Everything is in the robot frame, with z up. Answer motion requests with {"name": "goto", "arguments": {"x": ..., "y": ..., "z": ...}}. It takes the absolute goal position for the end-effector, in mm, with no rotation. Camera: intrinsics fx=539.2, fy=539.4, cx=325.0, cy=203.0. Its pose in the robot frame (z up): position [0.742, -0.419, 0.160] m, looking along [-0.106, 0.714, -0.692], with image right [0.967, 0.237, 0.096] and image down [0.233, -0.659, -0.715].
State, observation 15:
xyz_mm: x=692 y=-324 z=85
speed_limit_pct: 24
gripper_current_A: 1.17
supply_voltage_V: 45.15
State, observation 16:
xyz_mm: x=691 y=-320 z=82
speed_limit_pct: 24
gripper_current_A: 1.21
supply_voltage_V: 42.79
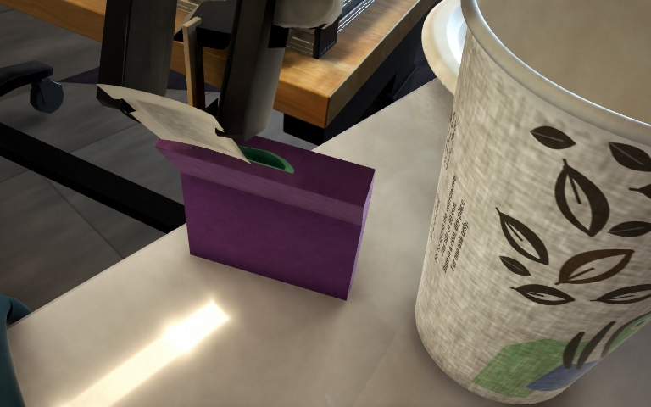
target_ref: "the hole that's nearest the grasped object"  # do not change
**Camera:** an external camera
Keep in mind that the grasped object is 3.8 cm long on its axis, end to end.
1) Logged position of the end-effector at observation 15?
x=692 y=-324 z=85
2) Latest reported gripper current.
1.21 A
